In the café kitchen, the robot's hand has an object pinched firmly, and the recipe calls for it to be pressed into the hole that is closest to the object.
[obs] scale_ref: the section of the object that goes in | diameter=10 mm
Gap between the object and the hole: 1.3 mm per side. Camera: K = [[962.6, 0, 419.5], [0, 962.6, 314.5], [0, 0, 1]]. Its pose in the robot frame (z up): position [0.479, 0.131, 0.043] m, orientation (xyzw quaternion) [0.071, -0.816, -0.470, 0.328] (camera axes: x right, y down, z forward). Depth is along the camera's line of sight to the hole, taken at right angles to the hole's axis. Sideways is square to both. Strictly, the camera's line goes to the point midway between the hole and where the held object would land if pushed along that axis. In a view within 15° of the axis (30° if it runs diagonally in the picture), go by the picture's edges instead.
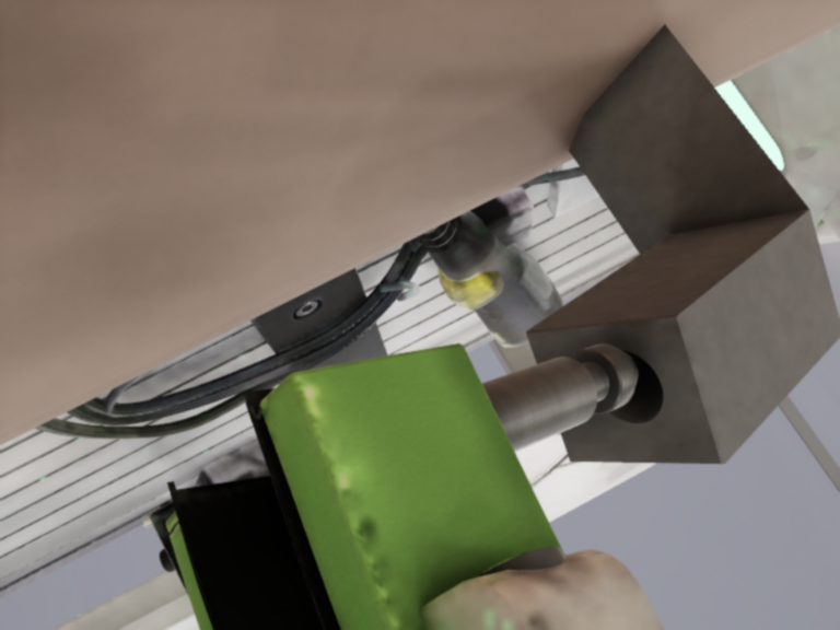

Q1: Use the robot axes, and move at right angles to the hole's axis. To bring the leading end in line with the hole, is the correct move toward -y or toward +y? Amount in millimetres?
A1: +y, 3.0 mm
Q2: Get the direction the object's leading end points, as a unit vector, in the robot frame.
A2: [-0.99, 0.11, -0.05]
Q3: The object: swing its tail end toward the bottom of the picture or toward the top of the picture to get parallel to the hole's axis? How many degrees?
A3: down, 10.4°
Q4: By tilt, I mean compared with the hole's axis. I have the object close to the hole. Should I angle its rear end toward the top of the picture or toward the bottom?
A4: Bottom
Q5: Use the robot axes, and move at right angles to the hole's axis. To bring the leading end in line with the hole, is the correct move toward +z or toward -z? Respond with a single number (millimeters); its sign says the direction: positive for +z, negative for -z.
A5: 2.3
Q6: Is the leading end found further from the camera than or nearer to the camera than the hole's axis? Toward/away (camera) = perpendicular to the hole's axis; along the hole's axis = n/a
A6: nearer
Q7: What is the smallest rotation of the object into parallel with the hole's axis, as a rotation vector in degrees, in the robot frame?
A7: [-1, -10, 6]
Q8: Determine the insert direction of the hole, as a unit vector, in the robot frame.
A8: [-0.97, 0.00, -0.23]
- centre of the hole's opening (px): (626, 387)
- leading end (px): (621, 370)
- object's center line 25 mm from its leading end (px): (519, 409)
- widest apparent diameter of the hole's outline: 83 px
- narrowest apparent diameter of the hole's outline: 61 px
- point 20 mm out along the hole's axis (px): (555, 446)
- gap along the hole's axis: 1.8 mm
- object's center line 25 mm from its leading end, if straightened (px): (528, 446)
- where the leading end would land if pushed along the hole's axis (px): (627, 365)
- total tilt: 12.2°
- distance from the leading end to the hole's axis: 3.8 mm
